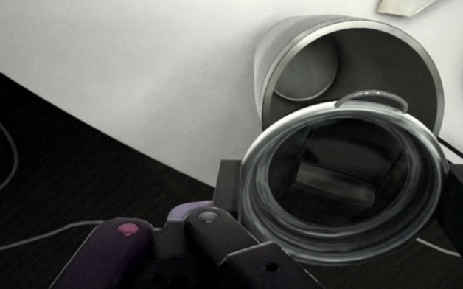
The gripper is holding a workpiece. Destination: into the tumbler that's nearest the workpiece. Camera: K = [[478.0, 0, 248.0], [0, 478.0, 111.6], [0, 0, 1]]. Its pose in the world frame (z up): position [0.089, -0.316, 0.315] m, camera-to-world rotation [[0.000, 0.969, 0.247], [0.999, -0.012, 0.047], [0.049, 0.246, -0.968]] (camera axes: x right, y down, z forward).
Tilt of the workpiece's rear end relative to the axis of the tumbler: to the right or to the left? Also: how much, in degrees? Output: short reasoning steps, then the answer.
Leading end at [336, 173]
10 mm back along its center line: [340, 192]
If it were straight, that would be at [343, 184]
The difference has a component of 2.0 px to the left
At about 2.94 px/mm, that's 2.0 / 2.94 = 0.7 mm
Its rear end leans asin(0.7 / 10) = 4° that way, so its leading end points to the right
=> 4° left

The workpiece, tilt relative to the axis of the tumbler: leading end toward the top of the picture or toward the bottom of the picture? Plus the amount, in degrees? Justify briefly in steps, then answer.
Leading end at [336, 173]
10 mm back along its center line: [340, 192]
If it were straight, that would be at [343, 184]
The difference has a component of 8.7 px toward the bottom of the picture
At about 2.77 px/mm, that's 8.7 / 2.77 = 3.1 mm
Its rear end leans asin(3.1 / 10) = 18° that way, so its leading end points toward the top of the picture
=> 18° up

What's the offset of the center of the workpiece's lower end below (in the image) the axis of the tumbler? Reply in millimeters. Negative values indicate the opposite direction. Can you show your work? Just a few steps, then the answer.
Leading end at [336, 173], tumbler at [353, 113]
Gap along the axis ≈ 17.9 mm
Pushed straight in, it lands at [326, 156]
Its miss has a component of 42.3 px toward the bottom of the picture
Scale that way ≈ 2.47 px/mm
Offset = 42.3 / 2.47 = 17.1 mm
=> 17.1

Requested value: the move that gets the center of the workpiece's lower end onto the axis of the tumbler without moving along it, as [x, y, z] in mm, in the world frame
[-17.1, 10.0, 0.0]

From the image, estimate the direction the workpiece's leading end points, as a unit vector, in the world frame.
[-0.32, 0.07, -0.95]

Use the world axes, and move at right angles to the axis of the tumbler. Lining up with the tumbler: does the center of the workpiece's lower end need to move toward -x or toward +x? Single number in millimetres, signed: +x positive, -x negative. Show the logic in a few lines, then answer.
Move to the right ≈ 10.0 mm, along [0.00, 1.00, 0.00]
Move toward the bottom of the picture ≈ -17.1 mm, along [1.00, 0.00, 0.00]
x: 10.0 × 0.0 + -17.1 × 1.0 = -17.1 mm
=> -17.1

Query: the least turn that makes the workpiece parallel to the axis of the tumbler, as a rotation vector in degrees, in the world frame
[-4, -18, 0]
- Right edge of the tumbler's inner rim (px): [437, 112]
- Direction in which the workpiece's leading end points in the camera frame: [0.02, -0.54, 0.84]
